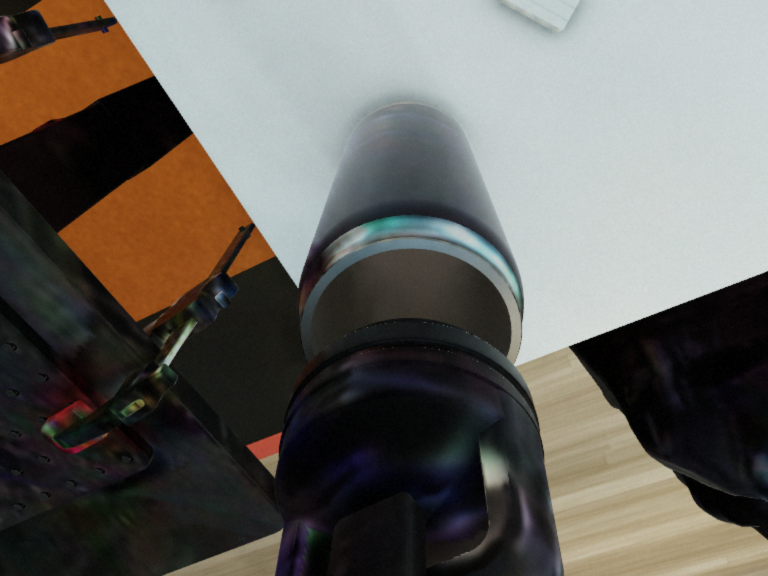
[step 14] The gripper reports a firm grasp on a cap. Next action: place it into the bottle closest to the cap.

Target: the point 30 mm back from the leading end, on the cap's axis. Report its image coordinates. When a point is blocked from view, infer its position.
(409, 479)
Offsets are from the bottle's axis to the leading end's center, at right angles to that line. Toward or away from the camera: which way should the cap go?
Toward the camera
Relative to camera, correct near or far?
Near
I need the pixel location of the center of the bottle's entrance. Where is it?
(410, 339)
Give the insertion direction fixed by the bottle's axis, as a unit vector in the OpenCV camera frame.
[0.03, -0.49, 0.87]
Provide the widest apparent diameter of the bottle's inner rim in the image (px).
201 px
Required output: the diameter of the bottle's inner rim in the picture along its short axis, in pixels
167 px
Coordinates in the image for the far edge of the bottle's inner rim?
(411, 416)
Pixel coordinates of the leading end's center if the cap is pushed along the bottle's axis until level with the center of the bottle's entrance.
(409, 368)
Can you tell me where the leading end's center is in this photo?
(410, 409)
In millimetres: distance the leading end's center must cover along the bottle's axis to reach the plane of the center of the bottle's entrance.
21 mm
